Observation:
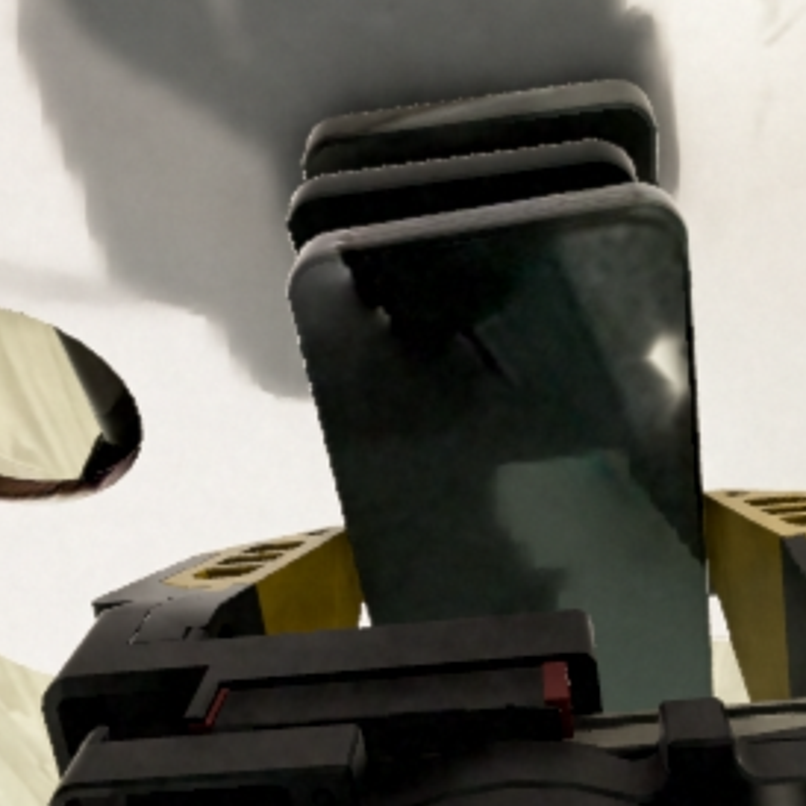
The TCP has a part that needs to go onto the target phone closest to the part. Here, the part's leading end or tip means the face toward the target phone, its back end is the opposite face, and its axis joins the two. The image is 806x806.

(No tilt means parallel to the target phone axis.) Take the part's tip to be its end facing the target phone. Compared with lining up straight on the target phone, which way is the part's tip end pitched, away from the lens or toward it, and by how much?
Away from the lens, 12°
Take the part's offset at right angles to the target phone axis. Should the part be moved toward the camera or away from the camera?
away from the camera
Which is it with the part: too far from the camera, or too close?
Too close to the camera, 5 mm.
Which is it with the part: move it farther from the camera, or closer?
Move it farther from the camera, 5 mm.
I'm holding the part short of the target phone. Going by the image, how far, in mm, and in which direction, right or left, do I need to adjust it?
3 mm, left
